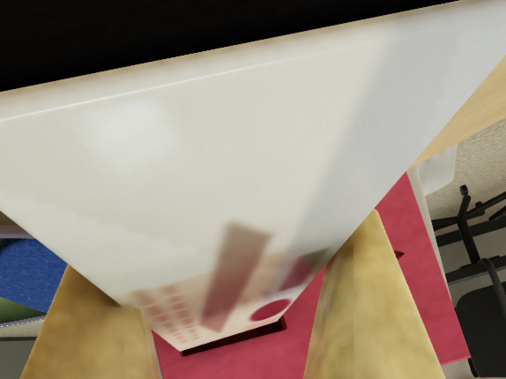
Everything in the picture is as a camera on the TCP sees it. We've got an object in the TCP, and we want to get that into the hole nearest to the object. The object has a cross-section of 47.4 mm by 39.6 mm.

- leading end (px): (217, 296)
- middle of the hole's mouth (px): (223, 298)
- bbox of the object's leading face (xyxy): [156, 245, 277, 351]
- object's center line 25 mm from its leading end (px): (216, 282)
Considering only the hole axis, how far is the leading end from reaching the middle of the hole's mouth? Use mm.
Unclear from nearly end-on: probably 0 to 13 mm. A look from the side would settle it.
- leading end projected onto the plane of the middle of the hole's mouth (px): (217, 298)
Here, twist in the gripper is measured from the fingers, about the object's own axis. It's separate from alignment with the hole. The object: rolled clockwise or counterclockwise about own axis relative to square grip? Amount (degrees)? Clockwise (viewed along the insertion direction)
18° counterclockwise
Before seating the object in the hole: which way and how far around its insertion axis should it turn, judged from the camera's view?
clockwise 3°
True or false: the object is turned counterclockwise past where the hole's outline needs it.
True
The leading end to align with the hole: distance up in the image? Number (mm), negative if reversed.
-0.1
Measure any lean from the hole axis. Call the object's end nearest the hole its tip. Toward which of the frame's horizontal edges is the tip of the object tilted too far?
Toward the bottom edge
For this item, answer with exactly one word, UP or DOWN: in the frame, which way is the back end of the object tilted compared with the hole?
UP
